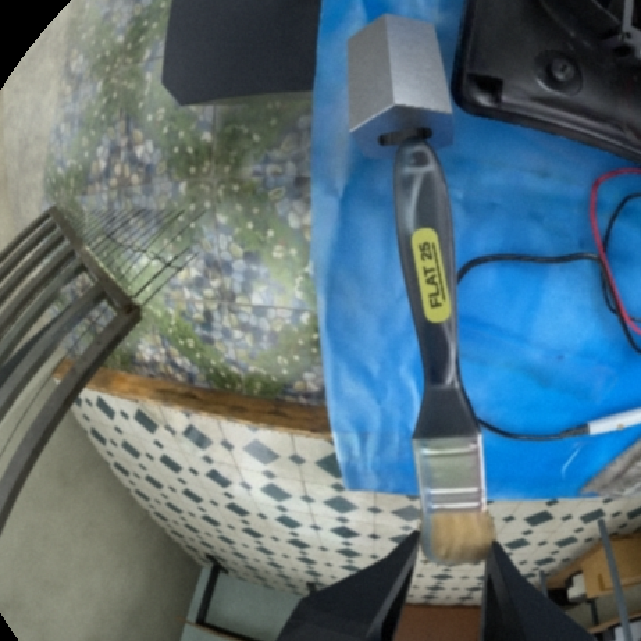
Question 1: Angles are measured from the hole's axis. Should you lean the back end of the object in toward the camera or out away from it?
toward

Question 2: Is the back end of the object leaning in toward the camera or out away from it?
away

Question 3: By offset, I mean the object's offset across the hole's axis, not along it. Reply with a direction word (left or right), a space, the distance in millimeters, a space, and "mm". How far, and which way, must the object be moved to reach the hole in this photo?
left 3 mm

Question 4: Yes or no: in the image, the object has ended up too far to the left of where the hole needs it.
No

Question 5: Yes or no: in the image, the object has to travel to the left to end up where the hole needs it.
Yes
